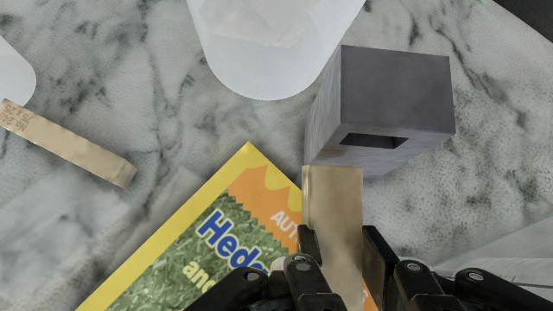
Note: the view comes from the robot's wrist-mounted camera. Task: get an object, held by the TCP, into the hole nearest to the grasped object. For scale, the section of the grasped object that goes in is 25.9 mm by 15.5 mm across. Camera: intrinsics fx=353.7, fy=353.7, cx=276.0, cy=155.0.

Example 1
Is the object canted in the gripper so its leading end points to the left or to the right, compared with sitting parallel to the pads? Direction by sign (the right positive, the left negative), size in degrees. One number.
1

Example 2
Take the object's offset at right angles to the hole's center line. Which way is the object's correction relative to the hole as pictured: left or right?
Right

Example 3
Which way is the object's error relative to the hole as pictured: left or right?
Left

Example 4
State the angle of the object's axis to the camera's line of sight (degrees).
89 degrees

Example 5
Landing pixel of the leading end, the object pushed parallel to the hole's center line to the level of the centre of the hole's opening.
[331, 147]

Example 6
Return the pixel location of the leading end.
[331, 166]

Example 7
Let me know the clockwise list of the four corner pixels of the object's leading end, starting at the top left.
[301, 165], [309, 165], [363, 166], [351, 167]

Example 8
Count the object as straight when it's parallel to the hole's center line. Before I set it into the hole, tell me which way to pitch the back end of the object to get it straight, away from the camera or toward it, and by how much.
Toward the camera by 14°

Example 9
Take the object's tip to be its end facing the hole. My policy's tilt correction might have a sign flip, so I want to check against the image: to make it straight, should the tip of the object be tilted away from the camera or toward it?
The tip should be tilted away from the camera.

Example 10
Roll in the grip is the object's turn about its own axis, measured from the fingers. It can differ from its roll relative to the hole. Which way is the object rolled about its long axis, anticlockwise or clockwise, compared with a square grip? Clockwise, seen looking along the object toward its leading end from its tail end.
clockwise

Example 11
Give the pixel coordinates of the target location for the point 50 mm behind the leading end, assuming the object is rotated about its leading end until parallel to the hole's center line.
[329, 277]

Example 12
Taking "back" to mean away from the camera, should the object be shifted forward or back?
forward

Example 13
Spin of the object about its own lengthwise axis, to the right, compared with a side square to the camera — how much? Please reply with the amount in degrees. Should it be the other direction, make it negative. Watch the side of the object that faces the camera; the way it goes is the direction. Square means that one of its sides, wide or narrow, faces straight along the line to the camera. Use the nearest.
17

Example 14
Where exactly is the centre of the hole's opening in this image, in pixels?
[372, 141]
